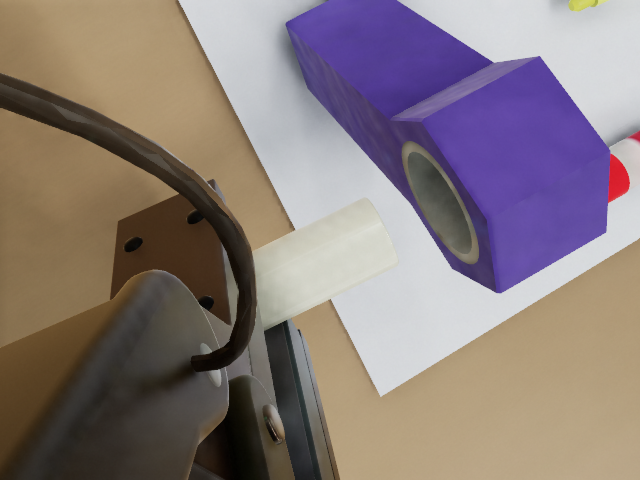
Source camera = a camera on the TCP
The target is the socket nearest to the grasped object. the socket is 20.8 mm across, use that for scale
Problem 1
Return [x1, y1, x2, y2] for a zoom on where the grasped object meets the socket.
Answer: [180, 60, 560, 440]
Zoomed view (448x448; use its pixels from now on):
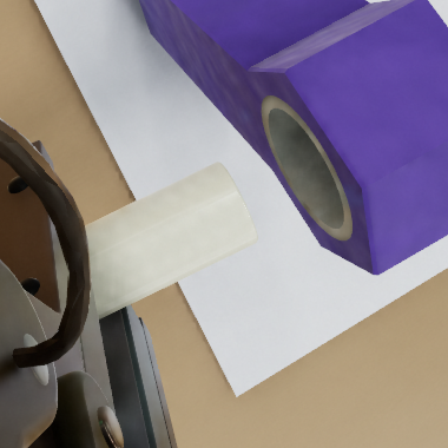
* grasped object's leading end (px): (238, 201)
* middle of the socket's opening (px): (304, 169)
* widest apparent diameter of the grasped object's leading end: 90 px
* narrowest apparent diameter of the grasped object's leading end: 12 px
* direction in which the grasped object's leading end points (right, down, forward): [0.90, -0.44, 0.04]
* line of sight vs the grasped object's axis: 83°
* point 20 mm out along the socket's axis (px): (190, 232)
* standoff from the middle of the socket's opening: 8.6 mm
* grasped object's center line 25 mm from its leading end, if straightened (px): (108, 273)
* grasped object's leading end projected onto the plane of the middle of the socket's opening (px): (281, 177)
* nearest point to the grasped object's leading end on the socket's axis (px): (256, 195)

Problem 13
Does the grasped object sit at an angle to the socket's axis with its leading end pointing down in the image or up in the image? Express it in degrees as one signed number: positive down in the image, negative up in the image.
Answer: 3

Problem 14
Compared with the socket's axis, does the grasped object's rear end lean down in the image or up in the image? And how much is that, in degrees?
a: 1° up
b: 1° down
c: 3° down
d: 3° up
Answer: d

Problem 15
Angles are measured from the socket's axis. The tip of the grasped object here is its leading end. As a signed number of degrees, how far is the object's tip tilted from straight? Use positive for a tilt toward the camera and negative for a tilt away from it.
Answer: +4°

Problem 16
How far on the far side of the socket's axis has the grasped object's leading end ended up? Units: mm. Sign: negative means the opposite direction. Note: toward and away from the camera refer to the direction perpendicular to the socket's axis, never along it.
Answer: 14.1
